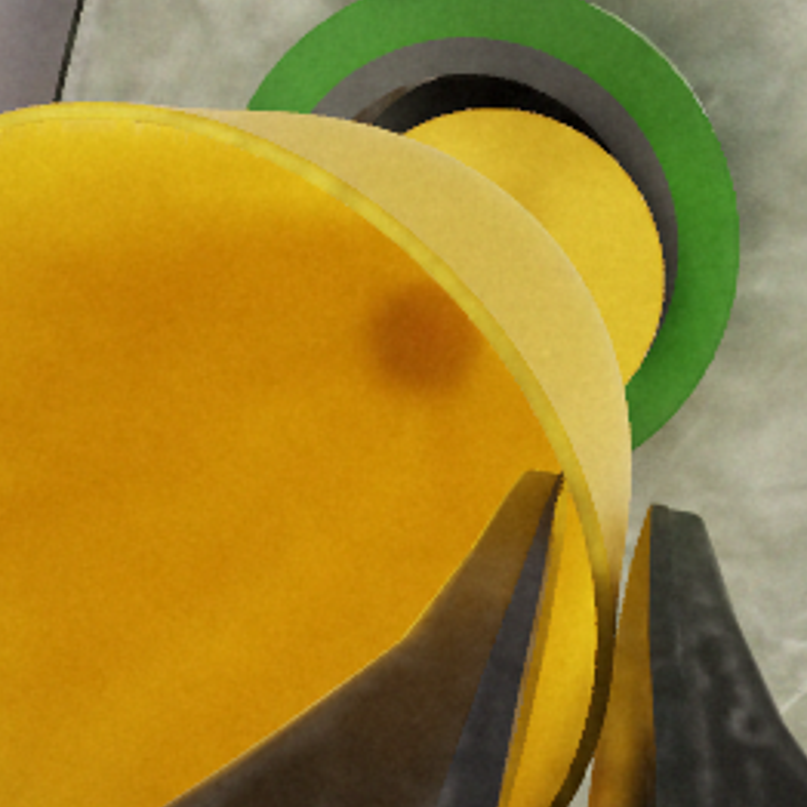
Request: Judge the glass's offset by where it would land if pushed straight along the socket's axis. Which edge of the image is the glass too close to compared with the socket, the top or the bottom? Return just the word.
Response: bottom
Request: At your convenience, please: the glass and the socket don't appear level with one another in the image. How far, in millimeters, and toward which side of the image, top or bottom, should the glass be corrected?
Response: Toward the top, 6 mm
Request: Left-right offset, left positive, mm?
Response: -7 mm
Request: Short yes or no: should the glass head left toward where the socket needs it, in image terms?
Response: Yes
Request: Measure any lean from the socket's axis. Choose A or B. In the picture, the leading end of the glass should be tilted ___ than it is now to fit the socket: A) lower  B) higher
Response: B
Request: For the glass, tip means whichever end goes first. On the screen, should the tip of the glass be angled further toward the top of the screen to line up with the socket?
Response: Yes
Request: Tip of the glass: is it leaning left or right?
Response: Right.
